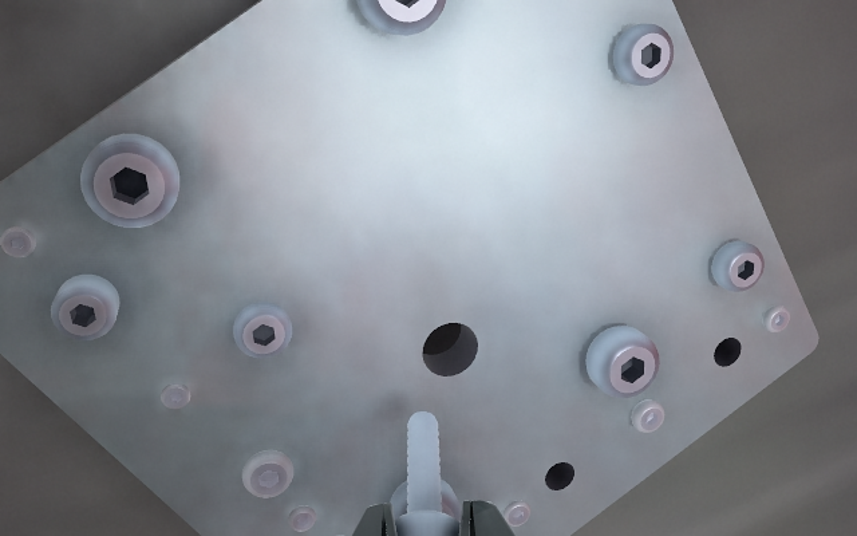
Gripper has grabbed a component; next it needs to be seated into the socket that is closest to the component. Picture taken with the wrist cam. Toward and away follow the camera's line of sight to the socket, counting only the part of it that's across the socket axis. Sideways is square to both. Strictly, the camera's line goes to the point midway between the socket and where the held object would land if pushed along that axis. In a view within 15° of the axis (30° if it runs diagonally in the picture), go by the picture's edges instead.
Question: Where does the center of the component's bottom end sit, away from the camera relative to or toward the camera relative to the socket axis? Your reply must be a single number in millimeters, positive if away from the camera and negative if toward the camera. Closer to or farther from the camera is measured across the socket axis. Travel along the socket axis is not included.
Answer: 3

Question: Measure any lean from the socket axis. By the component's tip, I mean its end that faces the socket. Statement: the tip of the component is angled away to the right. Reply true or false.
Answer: true

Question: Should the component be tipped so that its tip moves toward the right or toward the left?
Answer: Its tip should move toward the left.
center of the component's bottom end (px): (422,421)
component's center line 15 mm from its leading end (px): (424,491)
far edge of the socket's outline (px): (463,371)
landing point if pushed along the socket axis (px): (408,396)
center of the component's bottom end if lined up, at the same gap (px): (467,372)
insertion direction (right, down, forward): [-0.28, -0.31, 0.91]
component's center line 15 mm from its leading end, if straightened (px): (451,474)
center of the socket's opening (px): (450,349)
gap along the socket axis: 9 mm
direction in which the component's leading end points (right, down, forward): [-0.02, -0.48, 0.88]
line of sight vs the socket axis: 30.5 degrees
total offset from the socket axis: 11 mm
